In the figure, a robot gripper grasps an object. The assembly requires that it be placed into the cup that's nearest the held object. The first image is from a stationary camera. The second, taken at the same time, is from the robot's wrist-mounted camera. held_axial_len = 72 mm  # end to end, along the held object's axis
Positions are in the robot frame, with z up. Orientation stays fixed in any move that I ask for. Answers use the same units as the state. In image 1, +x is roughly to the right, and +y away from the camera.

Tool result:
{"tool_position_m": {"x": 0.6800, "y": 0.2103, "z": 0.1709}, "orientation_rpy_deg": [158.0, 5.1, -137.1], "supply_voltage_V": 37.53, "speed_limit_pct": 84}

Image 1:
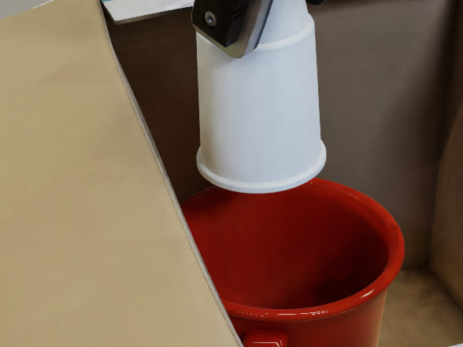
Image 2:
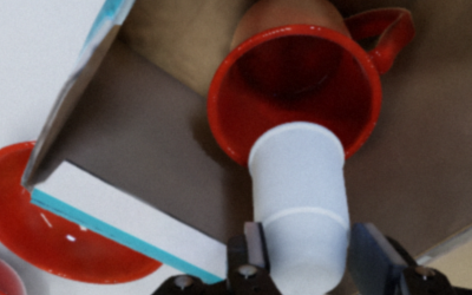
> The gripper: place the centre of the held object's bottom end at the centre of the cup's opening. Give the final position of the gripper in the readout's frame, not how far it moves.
{"x": 0.6862, "y": 0.2065, "z": 0.1400}

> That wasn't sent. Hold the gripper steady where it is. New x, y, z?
{"x": 0.6800, "y": 0.2103, "z": 0.1709}
